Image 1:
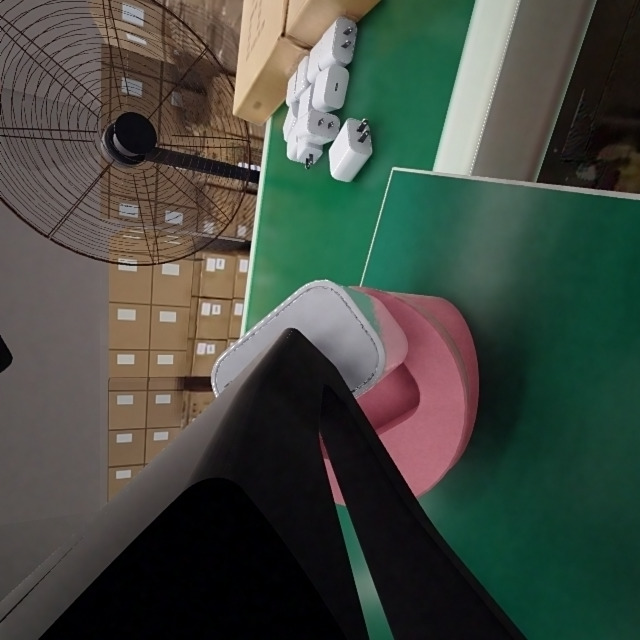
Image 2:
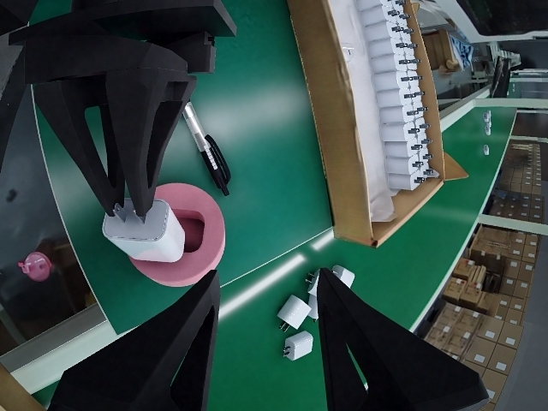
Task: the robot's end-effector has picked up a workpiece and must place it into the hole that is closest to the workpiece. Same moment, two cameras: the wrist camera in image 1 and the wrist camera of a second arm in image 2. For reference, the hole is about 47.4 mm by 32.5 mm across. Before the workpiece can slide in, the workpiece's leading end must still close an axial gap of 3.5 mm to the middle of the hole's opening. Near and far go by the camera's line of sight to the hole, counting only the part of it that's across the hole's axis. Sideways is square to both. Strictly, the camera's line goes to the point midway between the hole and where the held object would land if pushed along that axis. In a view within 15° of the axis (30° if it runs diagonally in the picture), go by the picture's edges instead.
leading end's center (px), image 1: (343, 354)
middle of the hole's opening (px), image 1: (346, 397)
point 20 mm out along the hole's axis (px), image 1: (323, 411)
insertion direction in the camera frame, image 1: [0.41, -0.01, 0.91]
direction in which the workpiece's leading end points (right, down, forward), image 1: [0.35, 0.01, 0.94]
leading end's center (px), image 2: (156, 242)
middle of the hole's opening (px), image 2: (172, 229)
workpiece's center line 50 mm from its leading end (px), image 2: (129, 213)
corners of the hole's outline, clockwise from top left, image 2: (146, 206), (206, 211), (201, 253), (138, 246)
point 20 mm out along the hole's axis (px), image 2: (166, 218)
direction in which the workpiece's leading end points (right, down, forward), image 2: [-0.07, 0.44, 0.89]
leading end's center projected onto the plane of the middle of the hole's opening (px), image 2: (157, 244)
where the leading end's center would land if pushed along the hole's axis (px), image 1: (346, 353)

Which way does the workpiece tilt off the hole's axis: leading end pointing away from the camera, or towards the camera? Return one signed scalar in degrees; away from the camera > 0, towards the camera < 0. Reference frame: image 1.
4

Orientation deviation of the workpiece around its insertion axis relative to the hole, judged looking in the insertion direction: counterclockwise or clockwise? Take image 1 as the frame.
counterclockwise

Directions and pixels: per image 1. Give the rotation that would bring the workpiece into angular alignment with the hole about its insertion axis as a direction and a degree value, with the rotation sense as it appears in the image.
clockwise 2 deg

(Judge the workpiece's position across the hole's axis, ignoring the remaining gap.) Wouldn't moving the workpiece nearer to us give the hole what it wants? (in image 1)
No

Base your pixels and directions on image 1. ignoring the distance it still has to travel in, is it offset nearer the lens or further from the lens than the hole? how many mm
nearer the lens, 7.0 mm

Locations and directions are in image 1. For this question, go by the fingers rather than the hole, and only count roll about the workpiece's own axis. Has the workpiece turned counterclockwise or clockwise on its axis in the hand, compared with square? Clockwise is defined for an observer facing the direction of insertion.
counterclockwise

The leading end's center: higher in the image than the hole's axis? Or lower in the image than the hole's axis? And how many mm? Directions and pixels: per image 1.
higher, 13.8 mm

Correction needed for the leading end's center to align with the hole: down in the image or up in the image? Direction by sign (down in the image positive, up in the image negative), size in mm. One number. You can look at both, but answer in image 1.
13.8

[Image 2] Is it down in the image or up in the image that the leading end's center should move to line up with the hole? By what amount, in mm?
up, 12.5 mm

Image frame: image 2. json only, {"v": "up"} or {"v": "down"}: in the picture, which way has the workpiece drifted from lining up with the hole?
{"v": "down"}
